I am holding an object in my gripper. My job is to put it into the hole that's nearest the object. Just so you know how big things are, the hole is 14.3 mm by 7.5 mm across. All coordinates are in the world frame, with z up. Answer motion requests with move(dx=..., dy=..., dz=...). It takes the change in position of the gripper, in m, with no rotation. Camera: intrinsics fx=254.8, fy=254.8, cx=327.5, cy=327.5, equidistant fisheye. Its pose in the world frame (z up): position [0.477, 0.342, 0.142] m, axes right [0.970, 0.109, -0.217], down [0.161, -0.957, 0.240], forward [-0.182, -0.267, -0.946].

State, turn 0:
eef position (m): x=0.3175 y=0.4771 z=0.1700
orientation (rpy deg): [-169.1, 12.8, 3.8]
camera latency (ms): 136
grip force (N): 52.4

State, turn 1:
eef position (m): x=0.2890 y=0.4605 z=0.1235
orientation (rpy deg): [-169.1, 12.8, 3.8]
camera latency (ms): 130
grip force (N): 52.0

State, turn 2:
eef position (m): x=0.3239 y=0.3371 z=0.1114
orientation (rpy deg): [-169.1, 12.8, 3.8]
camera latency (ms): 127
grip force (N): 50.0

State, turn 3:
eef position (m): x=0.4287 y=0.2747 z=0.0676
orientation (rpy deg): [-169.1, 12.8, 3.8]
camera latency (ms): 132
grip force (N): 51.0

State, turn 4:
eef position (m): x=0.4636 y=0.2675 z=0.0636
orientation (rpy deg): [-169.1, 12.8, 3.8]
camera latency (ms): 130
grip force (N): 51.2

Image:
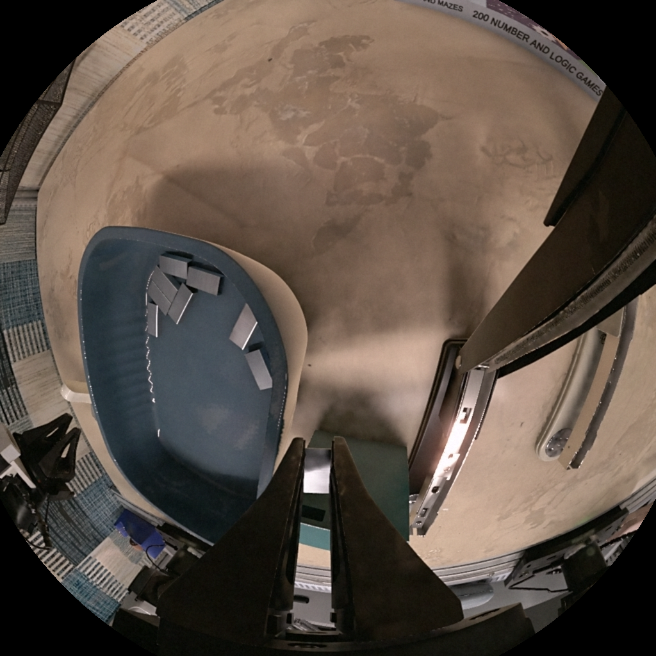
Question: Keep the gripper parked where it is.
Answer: move(dx=0.0000, dy=0.0000, dz=0.0000)
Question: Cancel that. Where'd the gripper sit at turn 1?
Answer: x=0.2890 y=0.4605 z=0.1235
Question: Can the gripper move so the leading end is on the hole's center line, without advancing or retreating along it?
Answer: move(dx=-0.0012, dy=0.0000, dz=0.0039)
